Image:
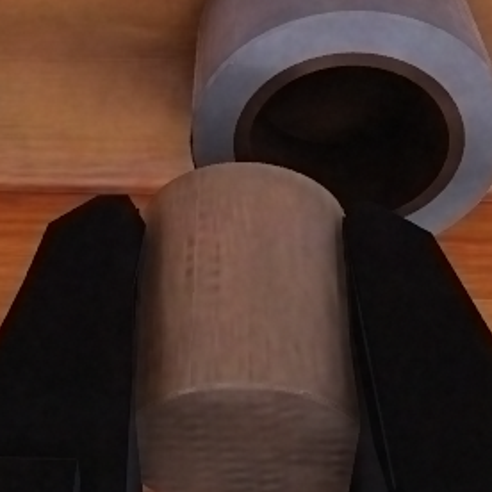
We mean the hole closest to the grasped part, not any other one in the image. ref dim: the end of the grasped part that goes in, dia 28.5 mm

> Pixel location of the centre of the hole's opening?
[347, 146]

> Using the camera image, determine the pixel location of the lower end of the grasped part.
[243, 229]

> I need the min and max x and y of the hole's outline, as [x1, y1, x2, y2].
[248, 66, 449, 218]

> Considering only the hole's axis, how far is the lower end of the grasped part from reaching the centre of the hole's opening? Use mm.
17 mm

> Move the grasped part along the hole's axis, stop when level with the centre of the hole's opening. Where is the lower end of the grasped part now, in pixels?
[242, 146]

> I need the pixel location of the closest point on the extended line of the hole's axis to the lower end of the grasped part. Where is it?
[360, 230]

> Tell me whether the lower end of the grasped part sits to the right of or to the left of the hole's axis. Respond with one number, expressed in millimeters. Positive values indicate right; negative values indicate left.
-16

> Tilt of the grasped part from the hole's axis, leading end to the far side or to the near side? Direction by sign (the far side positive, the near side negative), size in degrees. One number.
-5

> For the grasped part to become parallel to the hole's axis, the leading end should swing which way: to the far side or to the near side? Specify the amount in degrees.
far side, 5°
